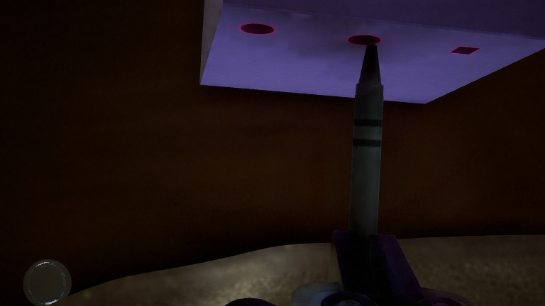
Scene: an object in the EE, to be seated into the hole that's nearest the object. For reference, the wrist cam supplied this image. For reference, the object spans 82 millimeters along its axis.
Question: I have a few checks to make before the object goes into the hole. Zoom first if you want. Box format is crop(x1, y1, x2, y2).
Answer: crop(320, 20, 460, 160)
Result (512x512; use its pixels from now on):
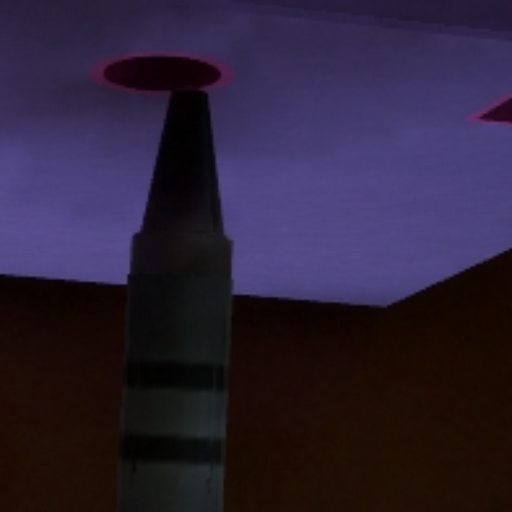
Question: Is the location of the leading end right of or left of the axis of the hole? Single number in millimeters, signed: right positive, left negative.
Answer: 2.1
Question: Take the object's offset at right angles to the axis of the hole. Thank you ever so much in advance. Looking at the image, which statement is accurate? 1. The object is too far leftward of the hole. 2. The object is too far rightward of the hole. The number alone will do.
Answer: 2
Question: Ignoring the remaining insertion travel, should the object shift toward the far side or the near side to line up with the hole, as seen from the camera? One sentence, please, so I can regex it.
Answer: It should shift toward the near side.
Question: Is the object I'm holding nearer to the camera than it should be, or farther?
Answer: It's farther than it should be.
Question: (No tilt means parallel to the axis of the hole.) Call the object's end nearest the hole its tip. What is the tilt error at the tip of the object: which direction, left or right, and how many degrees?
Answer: Right, 2°
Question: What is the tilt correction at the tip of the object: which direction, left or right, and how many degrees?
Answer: Left, 2°
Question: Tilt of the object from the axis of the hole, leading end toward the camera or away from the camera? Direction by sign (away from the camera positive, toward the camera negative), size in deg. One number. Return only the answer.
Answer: -5
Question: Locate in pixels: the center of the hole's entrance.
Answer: [161, 74]
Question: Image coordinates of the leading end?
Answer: [189, 85]
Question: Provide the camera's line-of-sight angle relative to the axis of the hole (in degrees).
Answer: 72°
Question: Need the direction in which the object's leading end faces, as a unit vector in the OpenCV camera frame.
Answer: [0.06, -1.00, 0.04]
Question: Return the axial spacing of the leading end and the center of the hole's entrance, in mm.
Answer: 0.6 mm
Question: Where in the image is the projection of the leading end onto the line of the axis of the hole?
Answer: [161, 81]
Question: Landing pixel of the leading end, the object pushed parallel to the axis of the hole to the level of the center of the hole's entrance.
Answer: [189, 78]
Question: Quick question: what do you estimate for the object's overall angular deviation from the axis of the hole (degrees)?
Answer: 5°
